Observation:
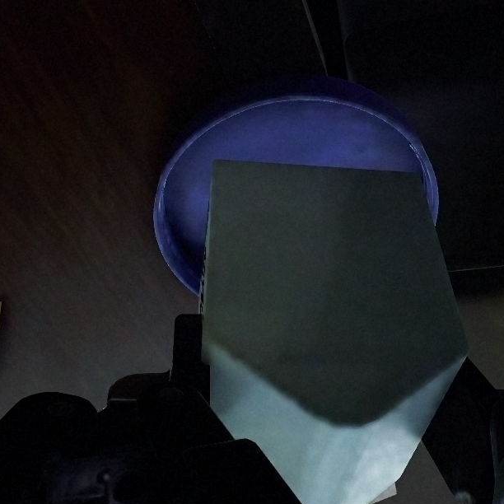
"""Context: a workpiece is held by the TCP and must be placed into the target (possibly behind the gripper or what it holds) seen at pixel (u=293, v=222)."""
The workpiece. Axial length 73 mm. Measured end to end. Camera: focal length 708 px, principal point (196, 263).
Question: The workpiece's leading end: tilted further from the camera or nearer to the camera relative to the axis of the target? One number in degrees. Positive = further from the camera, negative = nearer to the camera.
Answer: -5.7

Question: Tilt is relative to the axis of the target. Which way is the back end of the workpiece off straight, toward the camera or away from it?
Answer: Away from the camera, by 5.7°.

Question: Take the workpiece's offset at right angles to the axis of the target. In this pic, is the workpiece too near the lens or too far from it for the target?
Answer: Too near

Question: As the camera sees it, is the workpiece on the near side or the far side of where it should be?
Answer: the near side

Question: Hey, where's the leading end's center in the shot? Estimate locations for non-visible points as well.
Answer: (299, 238)

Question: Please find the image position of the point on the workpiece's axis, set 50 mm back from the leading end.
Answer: (314, 396)

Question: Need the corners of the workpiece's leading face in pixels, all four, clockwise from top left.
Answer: (211, 156), (420, 171), (371, 306), (199, 295)

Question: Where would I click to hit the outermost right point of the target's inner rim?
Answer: (434, 208)

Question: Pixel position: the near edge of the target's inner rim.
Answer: (281, 98)

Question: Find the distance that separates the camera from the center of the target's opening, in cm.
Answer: 23.7 cm

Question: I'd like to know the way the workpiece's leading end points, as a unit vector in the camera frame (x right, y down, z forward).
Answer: [0.03, -0.72, 0.70]

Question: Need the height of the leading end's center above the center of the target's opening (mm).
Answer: 39.0 mm

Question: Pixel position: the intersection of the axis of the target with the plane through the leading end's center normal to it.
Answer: (300, 303)

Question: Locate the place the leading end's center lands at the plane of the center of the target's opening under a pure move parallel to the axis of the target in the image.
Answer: (291, 161)

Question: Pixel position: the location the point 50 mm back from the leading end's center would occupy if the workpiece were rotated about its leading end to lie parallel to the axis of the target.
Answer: (313, 382)
